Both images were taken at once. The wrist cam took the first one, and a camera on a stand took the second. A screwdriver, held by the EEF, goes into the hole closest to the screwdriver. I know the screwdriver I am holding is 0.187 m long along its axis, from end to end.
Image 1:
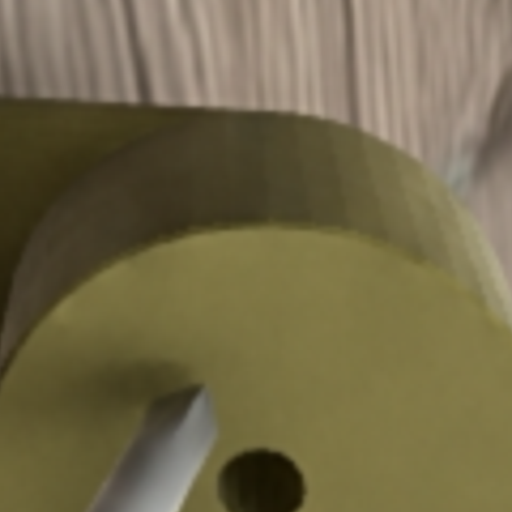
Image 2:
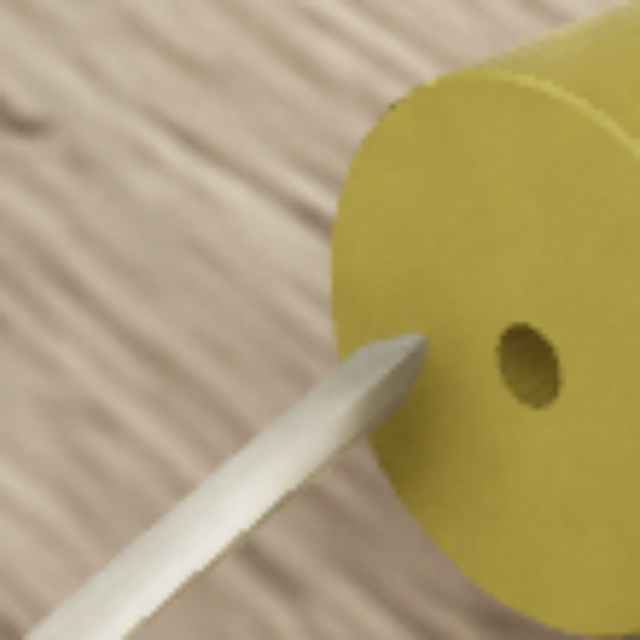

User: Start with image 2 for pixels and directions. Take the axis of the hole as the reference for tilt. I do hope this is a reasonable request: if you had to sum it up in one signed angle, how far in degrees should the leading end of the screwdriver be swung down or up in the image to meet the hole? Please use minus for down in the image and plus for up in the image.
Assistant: -14.3°

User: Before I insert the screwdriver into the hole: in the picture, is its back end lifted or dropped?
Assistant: Dropped

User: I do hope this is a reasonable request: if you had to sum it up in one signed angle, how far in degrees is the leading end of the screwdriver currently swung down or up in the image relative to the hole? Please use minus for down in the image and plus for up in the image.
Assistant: +14.3°

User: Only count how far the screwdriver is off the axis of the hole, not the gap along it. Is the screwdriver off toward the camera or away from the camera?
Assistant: away from the camera

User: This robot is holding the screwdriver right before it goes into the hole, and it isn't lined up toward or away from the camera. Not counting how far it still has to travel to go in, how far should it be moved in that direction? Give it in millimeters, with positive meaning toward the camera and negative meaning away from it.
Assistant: +7.9 mm

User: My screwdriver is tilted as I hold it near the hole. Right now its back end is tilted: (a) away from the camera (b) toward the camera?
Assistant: a

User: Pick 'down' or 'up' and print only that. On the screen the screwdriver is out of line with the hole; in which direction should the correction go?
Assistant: down
